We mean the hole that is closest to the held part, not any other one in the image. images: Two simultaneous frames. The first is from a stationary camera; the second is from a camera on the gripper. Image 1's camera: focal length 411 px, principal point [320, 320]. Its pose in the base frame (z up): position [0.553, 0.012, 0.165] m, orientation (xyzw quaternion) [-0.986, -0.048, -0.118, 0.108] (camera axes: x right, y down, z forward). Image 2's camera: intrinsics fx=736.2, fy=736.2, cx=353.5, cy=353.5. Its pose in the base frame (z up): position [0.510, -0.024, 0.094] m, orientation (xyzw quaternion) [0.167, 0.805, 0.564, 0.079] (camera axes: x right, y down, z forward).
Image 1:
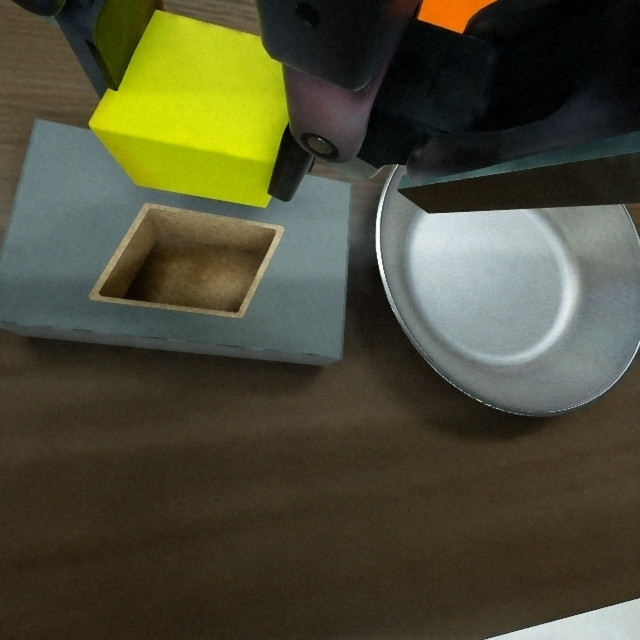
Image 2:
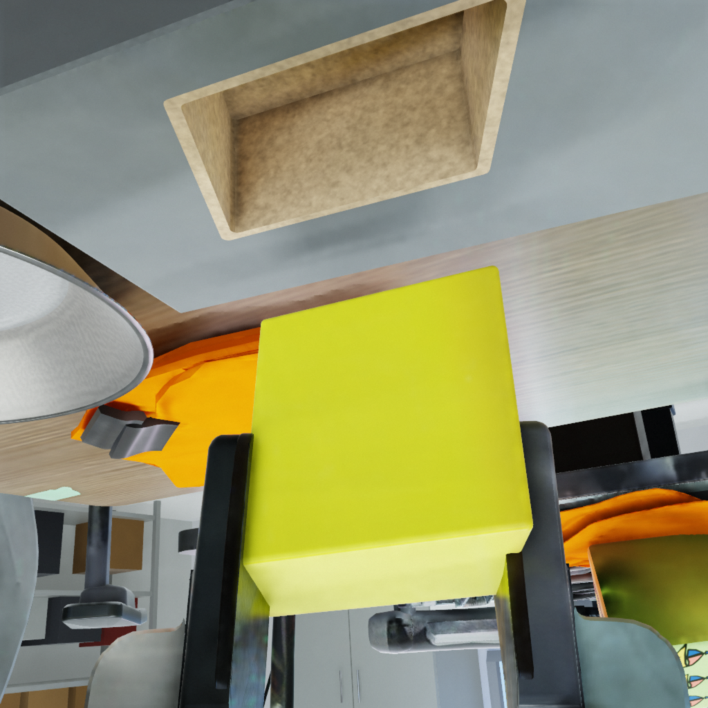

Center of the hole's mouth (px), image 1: [193, 260]
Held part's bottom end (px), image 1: [223, 157]
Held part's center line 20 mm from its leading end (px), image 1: [220, 129]
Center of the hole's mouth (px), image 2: [340, 140]
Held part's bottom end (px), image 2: [374, 343]
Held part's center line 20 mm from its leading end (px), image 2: [375, 449]
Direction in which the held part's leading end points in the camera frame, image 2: [0.00, -0.83, 0.55]
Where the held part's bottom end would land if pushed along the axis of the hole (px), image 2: [366, 234]
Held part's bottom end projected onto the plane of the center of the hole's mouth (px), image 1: [222, 191]
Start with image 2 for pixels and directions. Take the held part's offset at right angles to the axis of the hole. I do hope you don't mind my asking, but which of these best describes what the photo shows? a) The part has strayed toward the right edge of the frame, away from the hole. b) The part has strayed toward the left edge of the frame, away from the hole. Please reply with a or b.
a
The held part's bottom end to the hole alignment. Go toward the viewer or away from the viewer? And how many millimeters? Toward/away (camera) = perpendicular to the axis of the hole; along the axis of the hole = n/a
Toward, 27.7 mm
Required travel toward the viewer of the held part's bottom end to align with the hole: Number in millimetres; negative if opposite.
27.7
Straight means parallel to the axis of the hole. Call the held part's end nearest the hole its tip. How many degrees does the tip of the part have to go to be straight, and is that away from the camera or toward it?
13°, toward the camera
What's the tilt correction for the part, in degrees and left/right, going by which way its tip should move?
3° left
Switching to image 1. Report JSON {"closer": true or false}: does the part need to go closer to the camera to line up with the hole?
{"closer": true}
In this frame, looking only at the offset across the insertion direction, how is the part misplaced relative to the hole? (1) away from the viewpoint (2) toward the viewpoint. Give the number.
1
